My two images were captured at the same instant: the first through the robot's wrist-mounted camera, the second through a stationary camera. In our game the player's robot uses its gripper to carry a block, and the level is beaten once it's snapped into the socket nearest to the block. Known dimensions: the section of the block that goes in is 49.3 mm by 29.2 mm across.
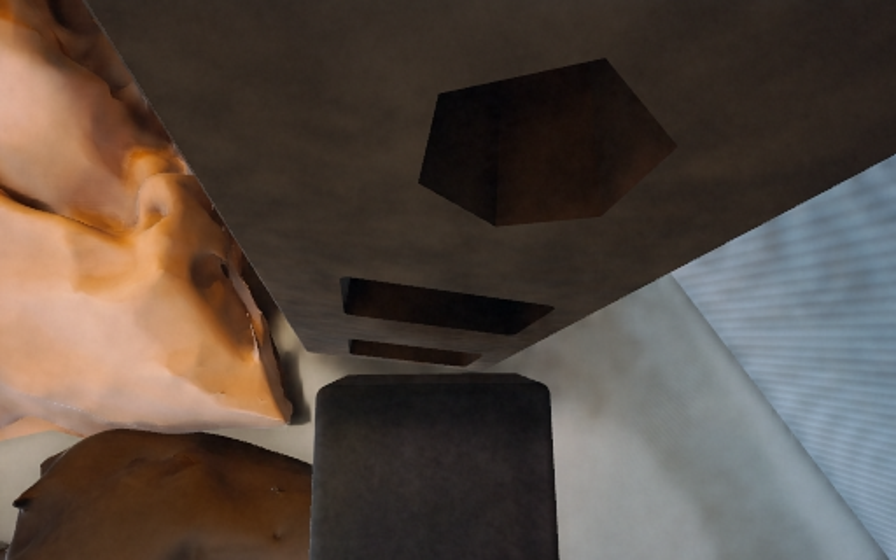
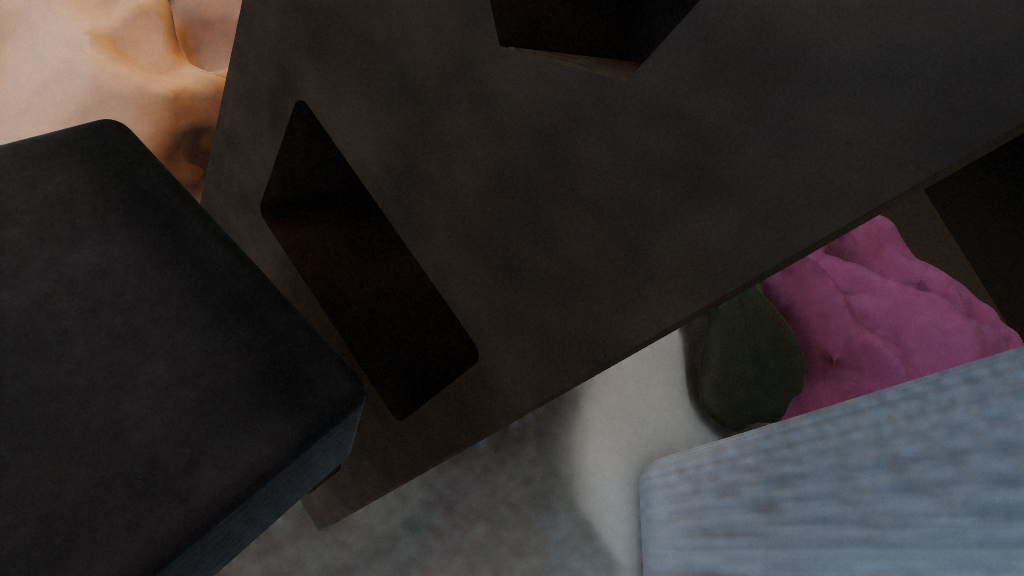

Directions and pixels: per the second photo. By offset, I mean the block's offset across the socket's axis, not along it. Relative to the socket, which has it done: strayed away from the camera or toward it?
toward
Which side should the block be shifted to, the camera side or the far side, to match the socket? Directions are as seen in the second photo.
The far side, 1.1 mm.
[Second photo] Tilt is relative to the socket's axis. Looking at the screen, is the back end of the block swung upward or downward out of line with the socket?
downward
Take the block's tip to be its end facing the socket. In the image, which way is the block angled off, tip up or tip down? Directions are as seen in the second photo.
Tip up
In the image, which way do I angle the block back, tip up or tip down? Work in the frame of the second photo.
Tip down
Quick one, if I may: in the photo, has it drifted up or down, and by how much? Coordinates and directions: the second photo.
Up, 1.1 mm
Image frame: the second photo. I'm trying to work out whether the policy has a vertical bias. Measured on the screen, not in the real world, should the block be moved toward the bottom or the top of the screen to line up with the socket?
Bottom
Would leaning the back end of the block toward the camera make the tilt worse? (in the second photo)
No
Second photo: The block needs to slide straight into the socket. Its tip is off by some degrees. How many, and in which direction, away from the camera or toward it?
8.2 degrees, toward the camera.
